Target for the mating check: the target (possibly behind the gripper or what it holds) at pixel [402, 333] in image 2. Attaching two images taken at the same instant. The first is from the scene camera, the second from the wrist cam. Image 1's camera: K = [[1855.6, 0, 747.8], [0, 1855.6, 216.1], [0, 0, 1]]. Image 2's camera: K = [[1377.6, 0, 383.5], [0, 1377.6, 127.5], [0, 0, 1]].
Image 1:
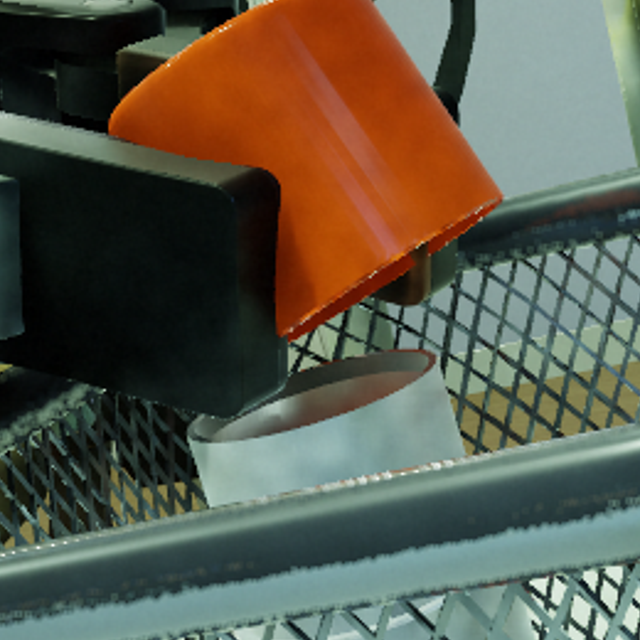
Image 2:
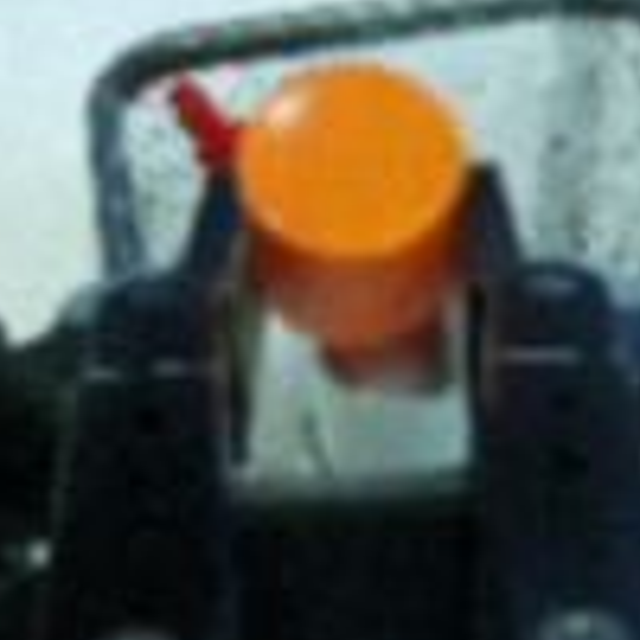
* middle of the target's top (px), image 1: (313, 392)
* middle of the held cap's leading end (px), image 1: (383, 277)
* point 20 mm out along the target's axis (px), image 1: (249, 187)
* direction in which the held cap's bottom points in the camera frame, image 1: [0.55, 0.83, 0.02]
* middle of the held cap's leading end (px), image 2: (355, 251)
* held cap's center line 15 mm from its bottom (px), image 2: (352, 196)
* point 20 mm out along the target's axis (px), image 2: (400, 218)
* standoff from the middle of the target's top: 8.4 mm
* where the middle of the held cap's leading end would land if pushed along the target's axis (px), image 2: (356, 296)
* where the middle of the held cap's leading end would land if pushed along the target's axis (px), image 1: (408, 362)

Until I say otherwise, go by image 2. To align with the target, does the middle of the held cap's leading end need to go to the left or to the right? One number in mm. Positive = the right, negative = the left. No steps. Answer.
5.9

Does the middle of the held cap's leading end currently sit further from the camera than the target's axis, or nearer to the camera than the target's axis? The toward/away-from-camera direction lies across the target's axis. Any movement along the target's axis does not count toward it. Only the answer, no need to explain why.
further

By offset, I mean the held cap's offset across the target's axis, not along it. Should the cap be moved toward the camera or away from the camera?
toward the camera

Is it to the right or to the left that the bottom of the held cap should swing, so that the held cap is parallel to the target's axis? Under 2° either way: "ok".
ok

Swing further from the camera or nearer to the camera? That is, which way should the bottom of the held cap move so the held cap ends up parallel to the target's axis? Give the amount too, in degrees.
20.9° nearer

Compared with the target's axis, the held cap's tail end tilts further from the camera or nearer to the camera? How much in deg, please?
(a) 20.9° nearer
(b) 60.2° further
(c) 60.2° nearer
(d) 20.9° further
a
